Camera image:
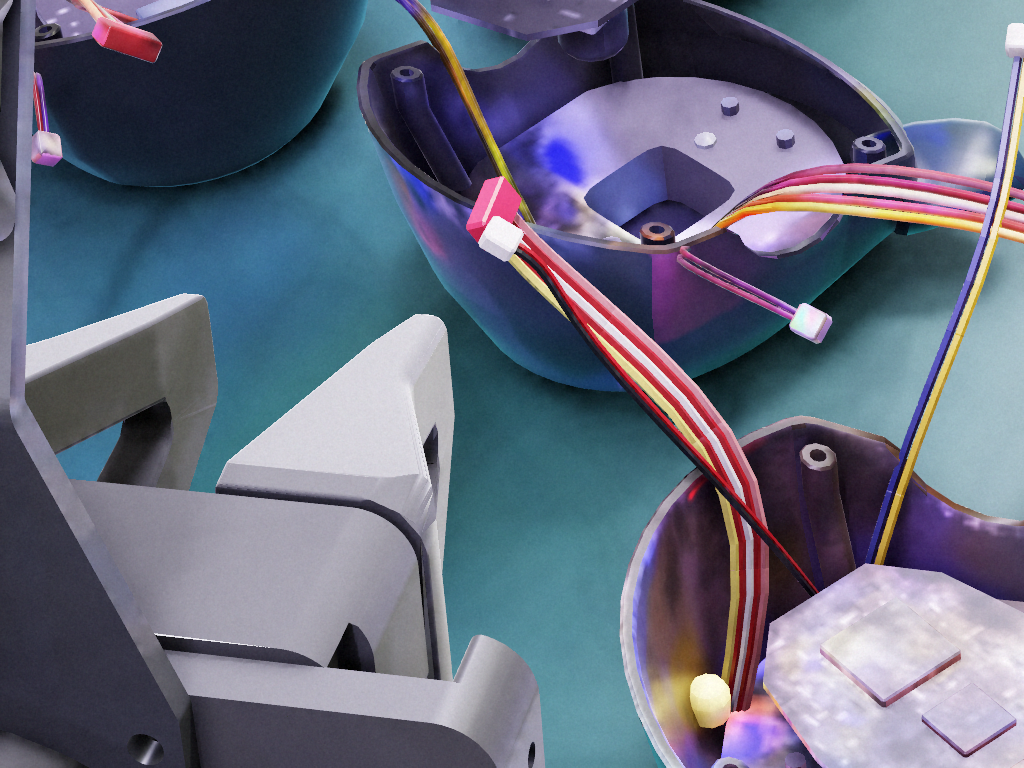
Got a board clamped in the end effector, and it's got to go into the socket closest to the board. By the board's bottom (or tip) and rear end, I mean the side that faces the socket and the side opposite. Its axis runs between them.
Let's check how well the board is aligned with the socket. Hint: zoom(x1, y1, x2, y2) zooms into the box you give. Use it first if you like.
zoom(390, 0, 790, 400)
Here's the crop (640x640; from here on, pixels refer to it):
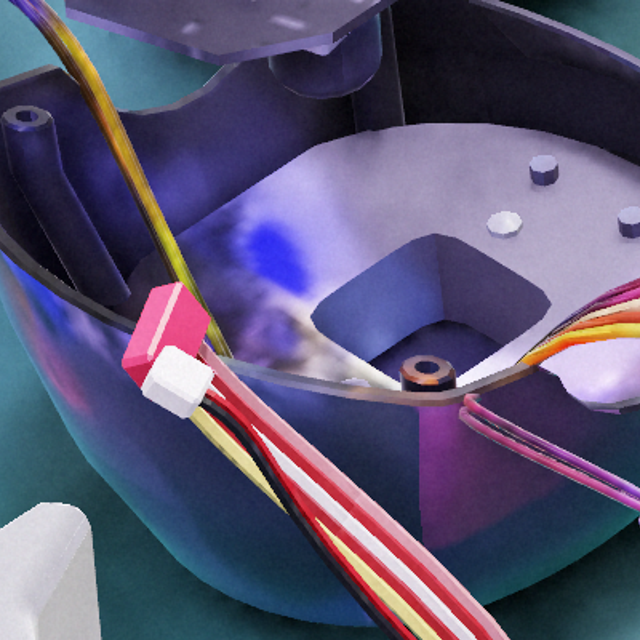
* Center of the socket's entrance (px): [430, 310]
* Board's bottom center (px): [326, 71]
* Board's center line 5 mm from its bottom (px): [323, 32]
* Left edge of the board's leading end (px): [269, 76]
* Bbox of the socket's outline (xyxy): [293, 223, 567, 401]
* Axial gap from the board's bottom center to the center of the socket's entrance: 30 mm
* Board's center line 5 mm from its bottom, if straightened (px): [321, 33]
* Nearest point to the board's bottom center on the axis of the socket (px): [404, 92]
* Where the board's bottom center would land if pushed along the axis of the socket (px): [354, 289]

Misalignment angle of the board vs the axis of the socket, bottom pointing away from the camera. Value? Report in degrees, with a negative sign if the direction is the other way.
-2

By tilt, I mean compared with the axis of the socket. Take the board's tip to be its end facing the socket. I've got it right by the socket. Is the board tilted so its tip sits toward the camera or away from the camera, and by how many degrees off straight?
Tip toward the camera, 2°

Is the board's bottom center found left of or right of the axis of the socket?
Left

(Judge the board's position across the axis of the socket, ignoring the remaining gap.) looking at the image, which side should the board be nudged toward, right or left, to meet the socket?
right

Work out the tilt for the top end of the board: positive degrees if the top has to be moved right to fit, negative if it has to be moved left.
-2°

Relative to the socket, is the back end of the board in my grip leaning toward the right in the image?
Yes

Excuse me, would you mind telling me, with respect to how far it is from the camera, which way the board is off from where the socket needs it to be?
Too far from the camera

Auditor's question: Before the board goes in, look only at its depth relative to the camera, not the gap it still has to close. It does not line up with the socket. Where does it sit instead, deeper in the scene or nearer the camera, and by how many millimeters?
Deeper in the scene, 5 mm
